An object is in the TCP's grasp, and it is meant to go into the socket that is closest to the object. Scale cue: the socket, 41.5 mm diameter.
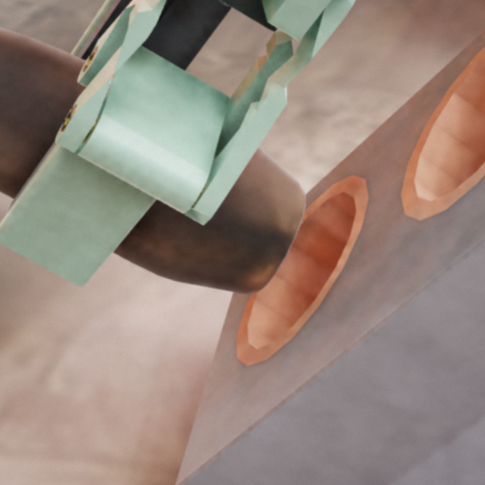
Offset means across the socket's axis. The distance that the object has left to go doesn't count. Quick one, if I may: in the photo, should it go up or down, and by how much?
Down, 2.8 mm
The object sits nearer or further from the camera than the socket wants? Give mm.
Further, 3.5 mm.
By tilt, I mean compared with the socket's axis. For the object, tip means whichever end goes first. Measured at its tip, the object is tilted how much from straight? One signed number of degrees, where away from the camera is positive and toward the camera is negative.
-5.7°
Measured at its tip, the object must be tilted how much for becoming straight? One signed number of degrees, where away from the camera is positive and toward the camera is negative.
+5.7°
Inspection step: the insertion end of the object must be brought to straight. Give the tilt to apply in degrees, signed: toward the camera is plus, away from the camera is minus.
-5.7°
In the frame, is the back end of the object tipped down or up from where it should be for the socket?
down
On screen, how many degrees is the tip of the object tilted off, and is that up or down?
6.7°, up
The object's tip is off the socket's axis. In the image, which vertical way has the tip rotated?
Up
